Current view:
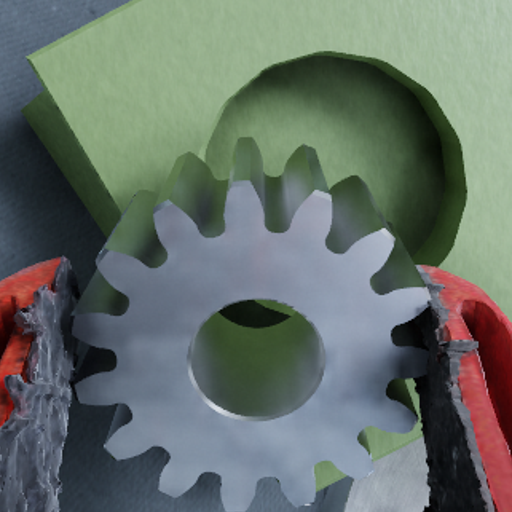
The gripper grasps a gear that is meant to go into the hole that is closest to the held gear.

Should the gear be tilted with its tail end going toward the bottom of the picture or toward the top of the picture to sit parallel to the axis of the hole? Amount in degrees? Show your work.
Leading end at (257, 279)
20 mm back along its center line: (257, 340)
If it were straight, that would be at (254, 321)
The difference has a component of 19.8 px toward the bottom of the picture
At about 7.88 px/mm, that's 19.8 / 7.88 = 2.5 mm
Its tail end leans asin(2.5 / 20) = 7° that way, so its leading end points toward the top of the picture
Answer: 7 deg up

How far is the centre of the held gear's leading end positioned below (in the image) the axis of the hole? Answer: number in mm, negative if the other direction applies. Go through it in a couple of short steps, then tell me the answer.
Leading end at (257, 279), hole at (332, 191)
Gap along the axis ≈ 11.5 mm
Pushed straight in, it lands at (258, 262)
Its miss has a component of 69.2 px toward the bottom of the picture
Scale that way ≈ 6.12 px/mm
Offset = 69.2 / 6.12 = 11.3 mm
Answer: 11.3

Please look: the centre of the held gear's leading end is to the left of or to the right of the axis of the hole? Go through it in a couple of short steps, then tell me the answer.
Leading end at (257, 279), hole at (332, 191)
Gap along the axis ≈ 11.5 mm
Pushed straight in, it lands at (258, 262)
Its miss has a component of 74.7 px to the left
Scale that way ≈ 6.23 px/mm
Offset = 74.7 / 6.23 = 12.0 mm
Answer: left
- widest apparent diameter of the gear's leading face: 291 px
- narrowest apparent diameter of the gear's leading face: 268 px
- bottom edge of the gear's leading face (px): (260, 407)
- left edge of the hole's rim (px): (194, 193)
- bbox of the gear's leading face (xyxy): [111, 136, 400, 405]
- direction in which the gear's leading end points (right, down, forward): [-0.09, -0.32, 0.94]
